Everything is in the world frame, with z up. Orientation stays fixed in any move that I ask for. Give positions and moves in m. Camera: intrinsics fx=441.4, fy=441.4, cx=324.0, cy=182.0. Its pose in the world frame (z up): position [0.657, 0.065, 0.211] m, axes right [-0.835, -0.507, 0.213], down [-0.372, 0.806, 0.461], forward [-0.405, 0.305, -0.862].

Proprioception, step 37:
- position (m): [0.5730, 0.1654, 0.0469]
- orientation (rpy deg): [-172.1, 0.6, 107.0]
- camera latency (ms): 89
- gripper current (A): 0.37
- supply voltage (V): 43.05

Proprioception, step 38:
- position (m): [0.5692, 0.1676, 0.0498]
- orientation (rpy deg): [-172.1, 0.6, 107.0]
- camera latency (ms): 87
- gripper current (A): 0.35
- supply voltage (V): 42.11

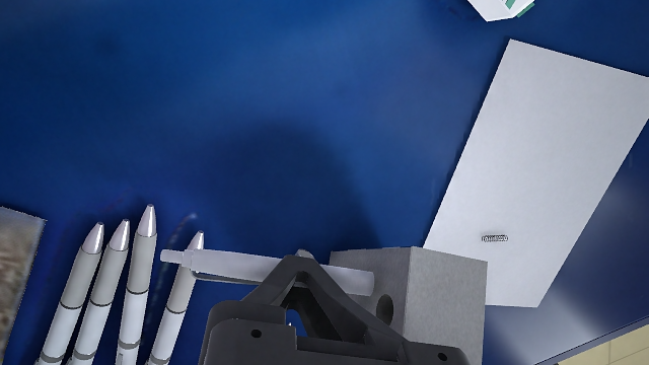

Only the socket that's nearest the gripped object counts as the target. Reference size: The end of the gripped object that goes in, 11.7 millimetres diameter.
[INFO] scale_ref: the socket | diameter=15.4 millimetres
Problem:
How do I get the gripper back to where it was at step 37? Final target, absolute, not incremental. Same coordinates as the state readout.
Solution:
[0.5730, 0.1654, 0.0469]
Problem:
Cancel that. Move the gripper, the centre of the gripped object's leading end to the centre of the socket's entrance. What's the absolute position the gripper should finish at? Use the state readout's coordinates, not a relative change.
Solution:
[0.5671, 0.1686, 0.0666]
